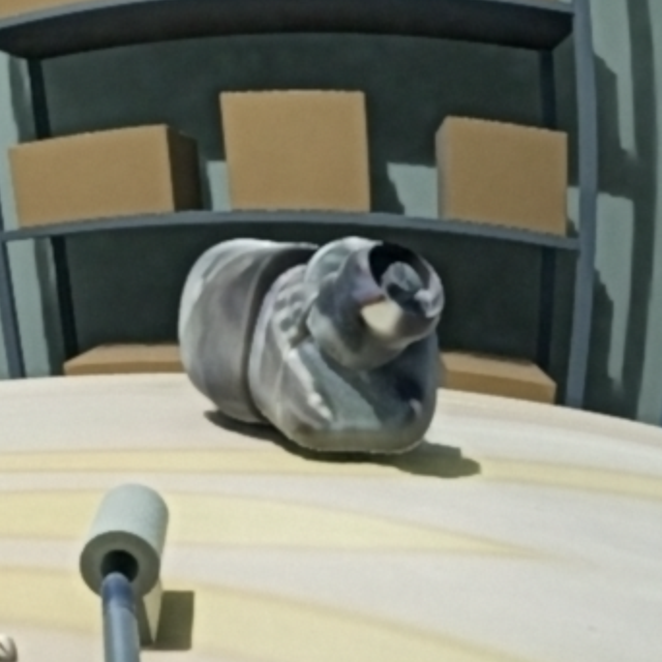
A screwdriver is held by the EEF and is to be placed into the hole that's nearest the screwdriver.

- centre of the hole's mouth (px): (119, 567)
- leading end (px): (115, 581)
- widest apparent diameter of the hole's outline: 40 px
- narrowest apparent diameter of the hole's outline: 35 px
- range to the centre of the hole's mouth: 14.1 cm
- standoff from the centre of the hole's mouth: 5.8 mm
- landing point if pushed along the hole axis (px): (119, 567)
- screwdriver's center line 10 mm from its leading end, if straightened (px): (107, 608)

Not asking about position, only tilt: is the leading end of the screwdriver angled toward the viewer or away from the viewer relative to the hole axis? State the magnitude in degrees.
3 degrees away

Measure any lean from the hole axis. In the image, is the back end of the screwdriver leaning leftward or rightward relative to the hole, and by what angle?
Rightward, 9°

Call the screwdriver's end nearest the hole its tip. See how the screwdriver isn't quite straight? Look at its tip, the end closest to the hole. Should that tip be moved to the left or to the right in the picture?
Right

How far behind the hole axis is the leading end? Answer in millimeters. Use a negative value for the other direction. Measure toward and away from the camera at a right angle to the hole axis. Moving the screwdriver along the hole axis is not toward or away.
0.0

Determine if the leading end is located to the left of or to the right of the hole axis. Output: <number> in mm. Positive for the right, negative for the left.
0.0

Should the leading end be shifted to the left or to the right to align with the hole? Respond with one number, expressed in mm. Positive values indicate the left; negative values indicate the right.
0.0
